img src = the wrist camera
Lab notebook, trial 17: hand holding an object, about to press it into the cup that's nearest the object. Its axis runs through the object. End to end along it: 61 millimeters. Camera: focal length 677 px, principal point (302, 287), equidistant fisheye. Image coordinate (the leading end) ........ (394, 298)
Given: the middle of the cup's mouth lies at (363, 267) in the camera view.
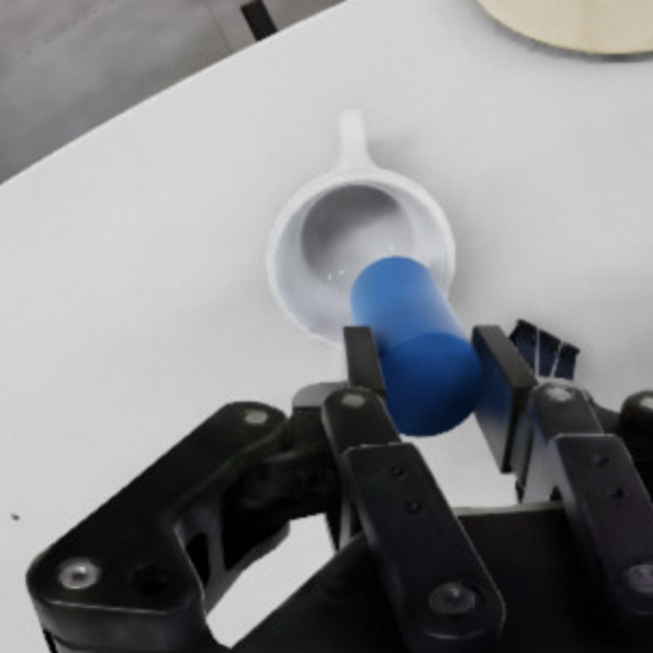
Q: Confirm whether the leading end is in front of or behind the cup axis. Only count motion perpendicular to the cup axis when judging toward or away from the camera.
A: behind
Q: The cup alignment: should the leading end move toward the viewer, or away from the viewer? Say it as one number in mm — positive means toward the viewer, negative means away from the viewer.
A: 12
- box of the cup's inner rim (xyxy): [277, 182, 447, 345]
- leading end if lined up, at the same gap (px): (364, 272)
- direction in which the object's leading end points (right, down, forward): [-0.01, -0.34, 0.94]
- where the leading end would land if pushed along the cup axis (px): (392, 293)
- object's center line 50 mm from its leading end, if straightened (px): (417, 363)
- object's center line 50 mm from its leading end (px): (419, 367)
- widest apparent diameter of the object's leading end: 90 px
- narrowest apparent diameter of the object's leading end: 83 px
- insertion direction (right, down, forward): [0.01, -0.32, 0.95]
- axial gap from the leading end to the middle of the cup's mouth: 5 mm
